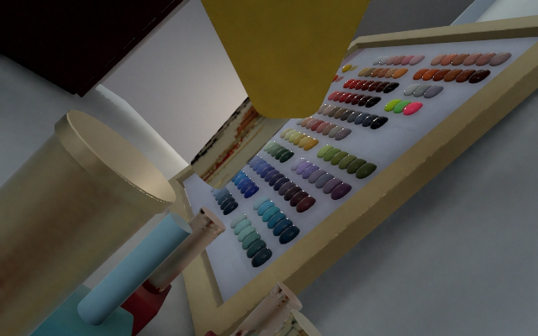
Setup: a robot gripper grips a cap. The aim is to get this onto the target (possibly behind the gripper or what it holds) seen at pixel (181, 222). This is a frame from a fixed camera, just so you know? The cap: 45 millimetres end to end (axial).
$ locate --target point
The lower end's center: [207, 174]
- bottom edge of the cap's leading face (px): [223, 188]
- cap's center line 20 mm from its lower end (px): [252, 125]
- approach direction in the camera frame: [-0.70, 0.71, -0.06]
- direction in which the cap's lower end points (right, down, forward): [-0.68, 0.70, 0.19]
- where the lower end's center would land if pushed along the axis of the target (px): [168, 213]
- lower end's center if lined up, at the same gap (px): [219, 184]
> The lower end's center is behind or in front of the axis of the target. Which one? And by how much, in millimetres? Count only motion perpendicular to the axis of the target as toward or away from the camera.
in front, 3 mm
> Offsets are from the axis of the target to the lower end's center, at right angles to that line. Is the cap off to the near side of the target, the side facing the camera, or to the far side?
near
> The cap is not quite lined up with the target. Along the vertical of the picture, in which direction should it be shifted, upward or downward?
Downward
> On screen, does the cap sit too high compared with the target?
Yes
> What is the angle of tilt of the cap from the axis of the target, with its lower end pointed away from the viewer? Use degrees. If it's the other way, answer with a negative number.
14
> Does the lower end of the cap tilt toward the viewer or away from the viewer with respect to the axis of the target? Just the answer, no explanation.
away
